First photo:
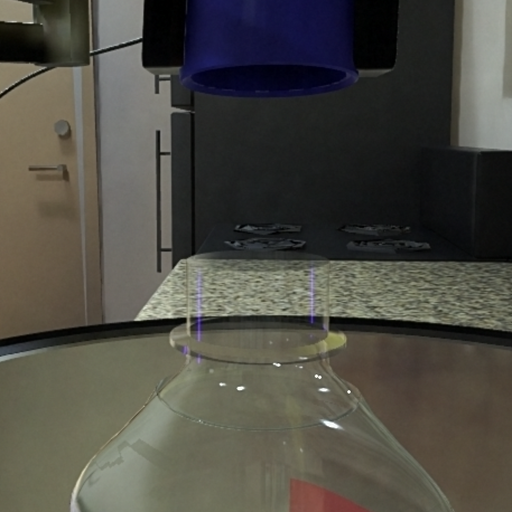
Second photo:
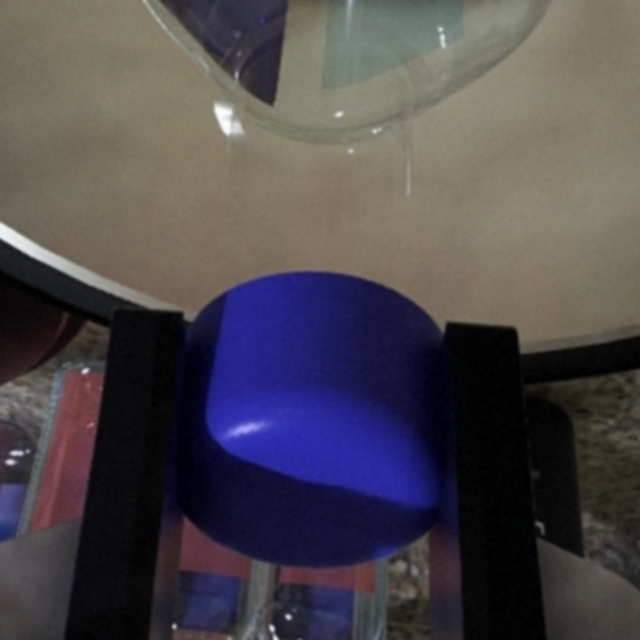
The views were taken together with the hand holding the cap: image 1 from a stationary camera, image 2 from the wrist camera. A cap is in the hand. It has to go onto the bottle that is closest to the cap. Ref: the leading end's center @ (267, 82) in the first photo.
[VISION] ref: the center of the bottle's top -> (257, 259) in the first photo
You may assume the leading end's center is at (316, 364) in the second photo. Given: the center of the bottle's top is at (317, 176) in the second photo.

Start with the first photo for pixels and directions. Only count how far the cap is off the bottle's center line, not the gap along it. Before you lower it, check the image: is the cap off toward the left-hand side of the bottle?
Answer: No
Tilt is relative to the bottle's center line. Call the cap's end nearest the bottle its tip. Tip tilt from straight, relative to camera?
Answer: 8° toward the camera.
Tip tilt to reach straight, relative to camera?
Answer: 8° away from the camera.
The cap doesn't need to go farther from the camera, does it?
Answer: No, it doesn't.
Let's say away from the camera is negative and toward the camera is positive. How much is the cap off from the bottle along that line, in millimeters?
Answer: -2 mm
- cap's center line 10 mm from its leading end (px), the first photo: (268, 26)
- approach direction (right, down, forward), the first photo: [0.02, 0.99, 0.12]
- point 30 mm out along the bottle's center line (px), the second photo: (301, 361)
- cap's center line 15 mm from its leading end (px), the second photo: (309, 469)
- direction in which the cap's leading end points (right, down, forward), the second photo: [0.06, -0.73, 0.68]
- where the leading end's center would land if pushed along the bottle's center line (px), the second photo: (331, 167)
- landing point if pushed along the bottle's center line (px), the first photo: (266, 258)
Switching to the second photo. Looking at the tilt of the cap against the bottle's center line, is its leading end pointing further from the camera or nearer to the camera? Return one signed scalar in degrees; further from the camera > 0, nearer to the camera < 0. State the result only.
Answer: 8
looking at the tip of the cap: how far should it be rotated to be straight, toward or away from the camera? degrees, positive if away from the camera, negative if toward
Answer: -8°
